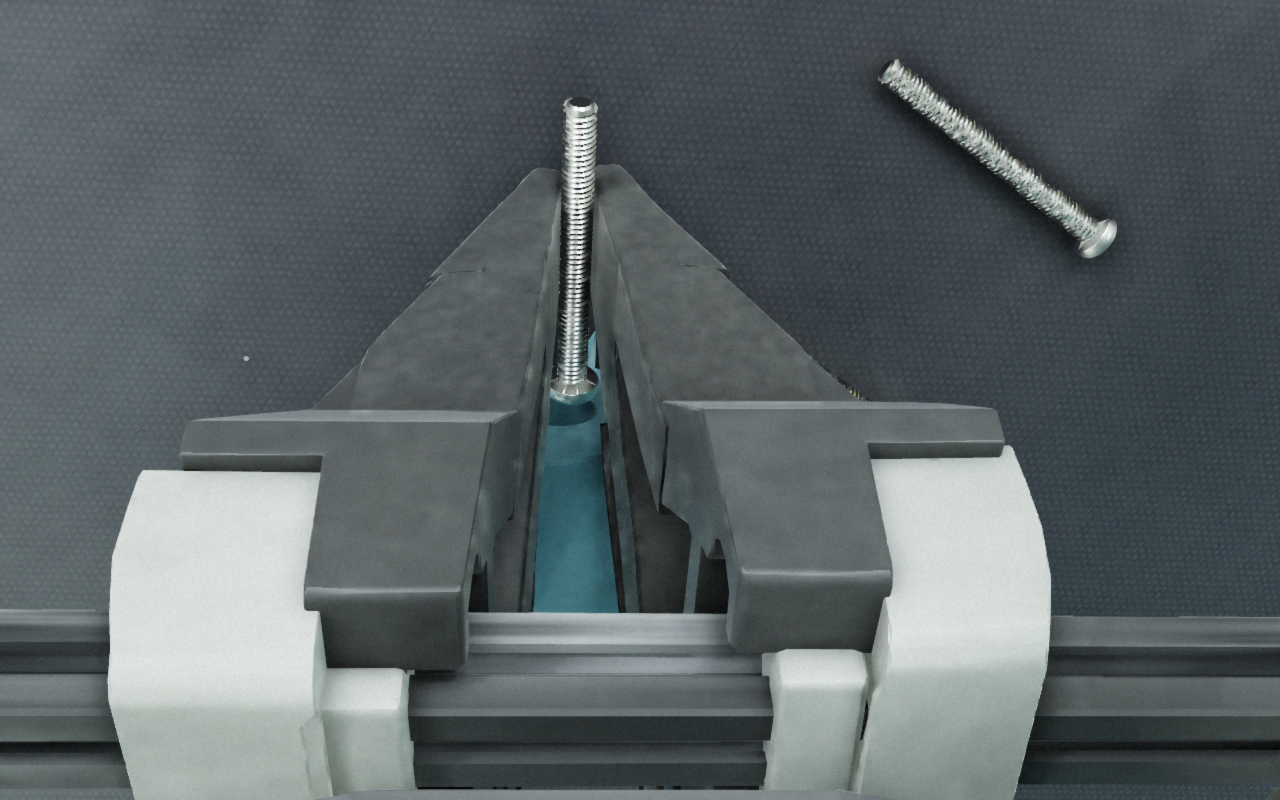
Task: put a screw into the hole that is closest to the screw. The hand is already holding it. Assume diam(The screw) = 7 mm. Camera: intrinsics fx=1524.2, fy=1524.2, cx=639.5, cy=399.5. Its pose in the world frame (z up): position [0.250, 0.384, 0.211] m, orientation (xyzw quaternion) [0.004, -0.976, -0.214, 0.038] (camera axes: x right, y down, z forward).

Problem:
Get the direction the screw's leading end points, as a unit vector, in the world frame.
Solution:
[0.01, 0.97, -0.25]
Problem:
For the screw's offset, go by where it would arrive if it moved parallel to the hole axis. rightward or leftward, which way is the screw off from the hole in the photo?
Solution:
rightward
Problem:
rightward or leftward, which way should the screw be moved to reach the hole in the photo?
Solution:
leftward
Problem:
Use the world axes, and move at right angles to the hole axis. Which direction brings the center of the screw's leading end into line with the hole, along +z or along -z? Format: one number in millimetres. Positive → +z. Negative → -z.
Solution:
0
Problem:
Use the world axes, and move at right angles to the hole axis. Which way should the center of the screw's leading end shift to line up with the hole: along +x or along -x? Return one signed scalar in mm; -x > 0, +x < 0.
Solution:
-2
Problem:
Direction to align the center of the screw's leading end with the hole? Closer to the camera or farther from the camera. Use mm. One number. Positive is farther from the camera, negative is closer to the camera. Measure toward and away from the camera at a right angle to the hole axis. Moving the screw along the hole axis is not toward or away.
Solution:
0
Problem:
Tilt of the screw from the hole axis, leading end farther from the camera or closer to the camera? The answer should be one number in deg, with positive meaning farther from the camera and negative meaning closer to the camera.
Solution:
14
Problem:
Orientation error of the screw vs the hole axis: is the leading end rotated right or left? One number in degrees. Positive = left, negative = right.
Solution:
0
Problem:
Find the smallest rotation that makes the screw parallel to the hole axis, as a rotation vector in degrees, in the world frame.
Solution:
[14, 0, -1]
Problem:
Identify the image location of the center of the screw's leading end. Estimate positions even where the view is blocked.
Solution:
[571, 394]
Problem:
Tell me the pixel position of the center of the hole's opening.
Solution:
[559, 409]
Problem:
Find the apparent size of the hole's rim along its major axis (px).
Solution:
77
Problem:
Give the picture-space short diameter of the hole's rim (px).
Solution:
32
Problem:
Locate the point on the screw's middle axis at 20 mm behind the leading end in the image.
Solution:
[575, 267]
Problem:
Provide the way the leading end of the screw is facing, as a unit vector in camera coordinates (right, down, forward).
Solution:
[-0.05, 0.78, 0.63]
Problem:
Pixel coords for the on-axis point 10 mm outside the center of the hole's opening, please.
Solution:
[561, 339]
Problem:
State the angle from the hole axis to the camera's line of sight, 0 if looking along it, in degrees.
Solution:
65
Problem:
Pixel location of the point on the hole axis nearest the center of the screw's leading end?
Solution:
[559, 393]
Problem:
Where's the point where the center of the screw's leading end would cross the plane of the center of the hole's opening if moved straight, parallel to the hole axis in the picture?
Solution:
[570, 410]
